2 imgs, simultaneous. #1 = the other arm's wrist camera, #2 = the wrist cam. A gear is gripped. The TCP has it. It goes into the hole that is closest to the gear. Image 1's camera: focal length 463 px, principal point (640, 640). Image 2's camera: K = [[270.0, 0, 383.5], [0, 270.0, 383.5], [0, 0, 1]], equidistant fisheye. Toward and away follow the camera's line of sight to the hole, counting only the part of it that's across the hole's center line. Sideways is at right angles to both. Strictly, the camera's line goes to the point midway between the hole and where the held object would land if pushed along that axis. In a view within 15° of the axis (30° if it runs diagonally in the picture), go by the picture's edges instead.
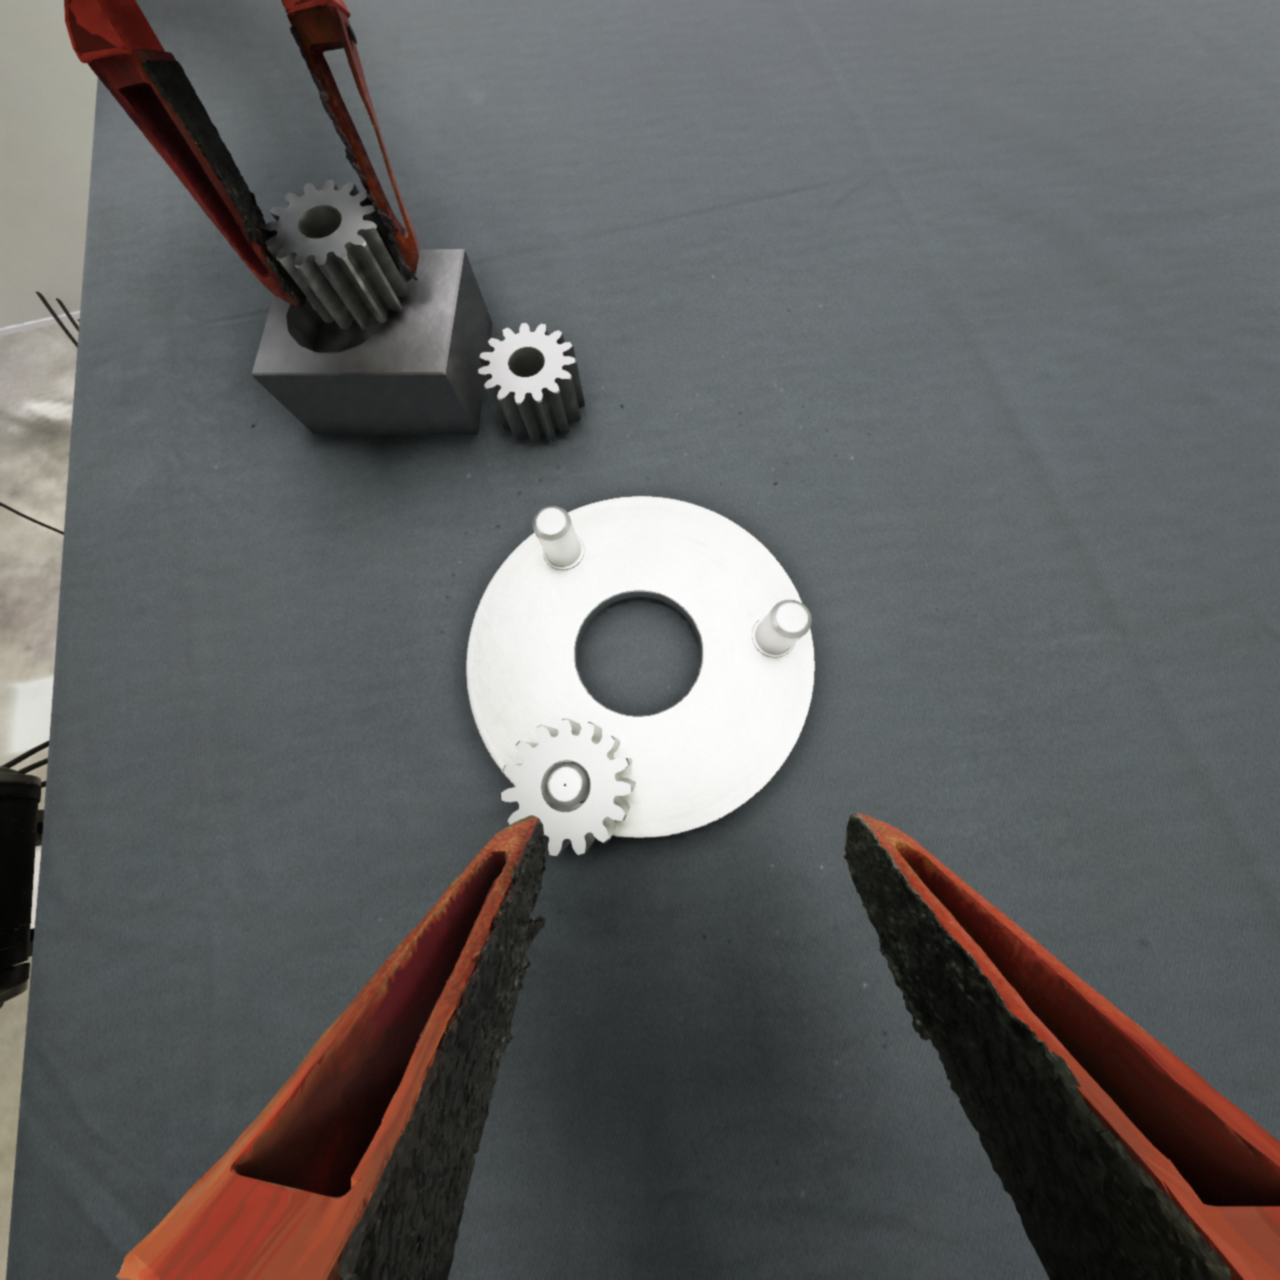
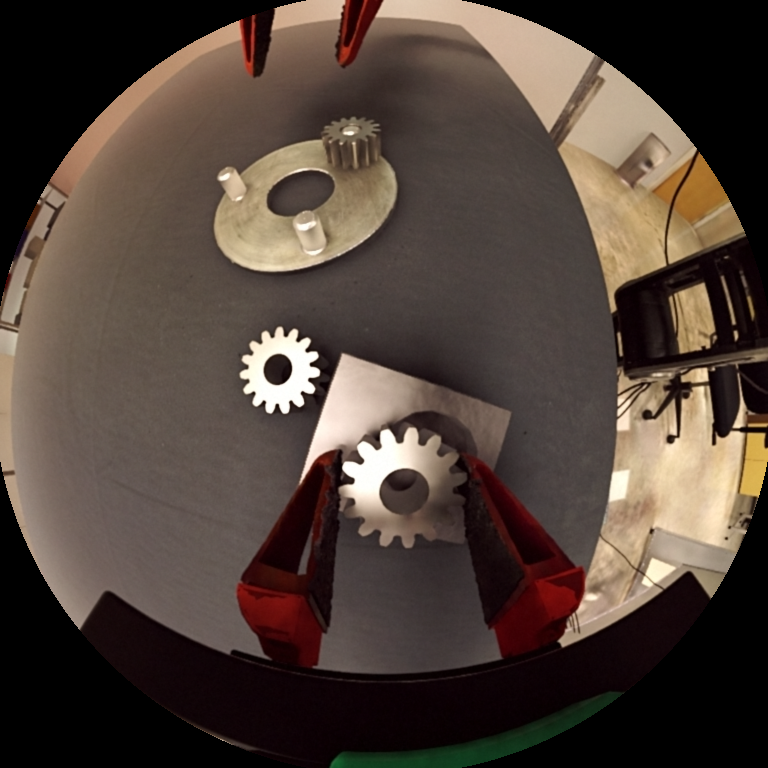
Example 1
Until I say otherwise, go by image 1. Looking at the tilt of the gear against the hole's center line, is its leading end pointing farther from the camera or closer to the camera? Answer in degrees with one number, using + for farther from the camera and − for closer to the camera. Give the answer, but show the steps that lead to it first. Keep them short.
If it were straight, the gear would be seen about 57° from end-on
It's seen about 56° from end-on
Its rear end leans 57 - 56 = 1° closer to the camera, so its leading end points farther from the camera
Final answer: +1
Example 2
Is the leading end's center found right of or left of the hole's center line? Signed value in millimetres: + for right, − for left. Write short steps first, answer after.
Leading end at (362, 289), hole at (337, 310)
Gap along the axis ≈ 2.5 mm
Pushed straight in, it lands at (366, 295)
Its miss has a component of 32.5 px right
Scale that way ≈ 2.41 px/mm
Offset = 32.5 / 2.41 = 13.5 mm
Final answer: +13.5
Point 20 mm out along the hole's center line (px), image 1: (302, 261)
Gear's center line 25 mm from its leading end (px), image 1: (320, 222)
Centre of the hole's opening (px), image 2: (429, 461)
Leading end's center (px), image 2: (398, 473)
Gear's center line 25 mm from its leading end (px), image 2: (404, 491)
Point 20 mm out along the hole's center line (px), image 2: (439, 473)
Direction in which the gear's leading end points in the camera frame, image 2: [-0.01, 0.09, 1.00]
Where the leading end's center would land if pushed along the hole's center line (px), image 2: (398, 472)
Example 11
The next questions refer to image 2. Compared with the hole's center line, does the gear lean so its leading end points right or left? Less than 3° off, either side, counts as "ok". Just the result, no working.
ok
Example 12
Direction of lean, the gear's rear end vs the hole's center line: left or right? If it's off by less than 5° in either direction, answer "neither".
neither
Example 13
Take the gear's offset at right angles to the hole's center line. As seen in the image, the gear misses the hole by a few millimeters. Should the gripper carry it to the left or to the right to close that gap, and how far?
To the right, 12.9 mm
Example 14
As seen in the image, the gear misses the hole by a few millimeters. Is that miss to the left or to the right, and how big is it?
To the left, 12.9 mm
